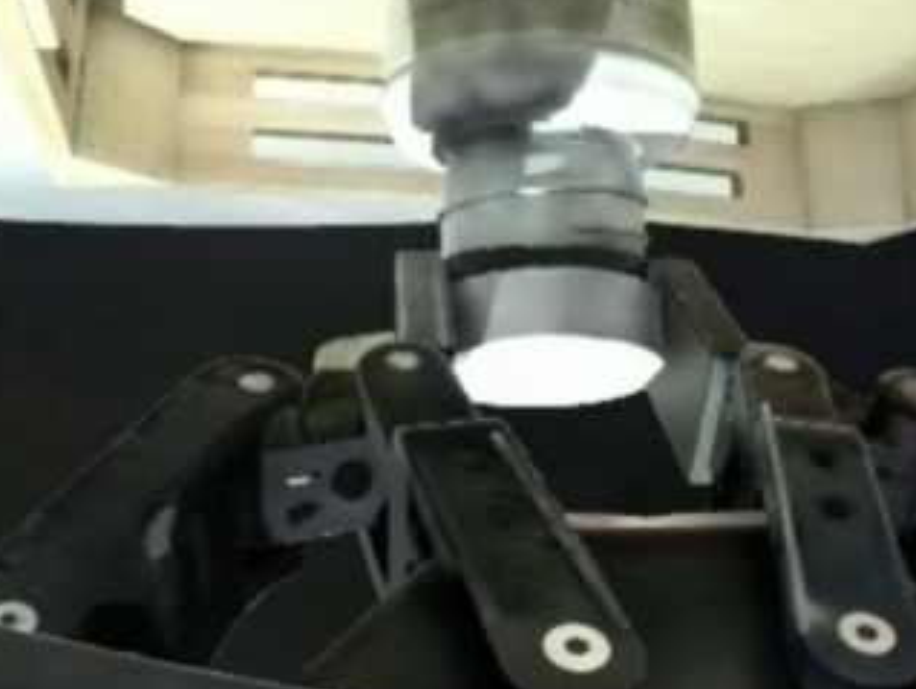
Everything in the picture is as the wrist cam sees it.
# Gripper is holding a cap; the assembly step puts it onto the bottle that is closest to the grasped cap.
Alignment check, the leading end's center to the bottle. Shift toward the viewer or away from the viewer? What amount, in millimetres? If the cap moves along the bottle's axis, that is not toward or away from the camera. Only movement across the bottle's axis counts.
Unclear from this view: somewhere between 8.0 mm toward and 5.0 mm away. A closer look or another angle would help.

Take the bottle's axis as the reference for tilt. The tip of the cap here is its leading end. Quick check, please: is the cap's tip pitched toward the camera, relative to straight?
No

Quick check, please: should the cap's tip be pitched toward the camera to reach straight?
Yes

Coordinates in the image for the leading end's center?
[544, 311]

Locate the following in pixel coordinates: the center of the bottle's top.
[543, 263]

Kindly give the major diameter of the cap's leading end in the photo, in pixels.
238 px

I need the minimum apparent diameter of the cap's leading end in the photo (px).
82 px

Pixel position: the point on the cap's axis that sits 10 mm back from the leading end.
[546, 368]

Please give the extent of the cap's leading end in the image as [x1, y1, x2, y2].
[425, 265, 663, 348]

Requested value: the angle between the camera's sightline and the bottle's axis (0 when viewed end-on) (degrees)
80.2°

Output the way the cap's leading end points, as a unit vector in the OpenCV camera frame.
[0.01, -0.95, 0.31]

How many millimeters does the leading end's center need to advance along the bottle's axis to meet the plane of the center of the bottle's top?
8.5 mm

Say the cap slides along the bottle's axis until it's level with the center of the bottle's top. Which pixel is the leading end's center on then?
[544, 261]
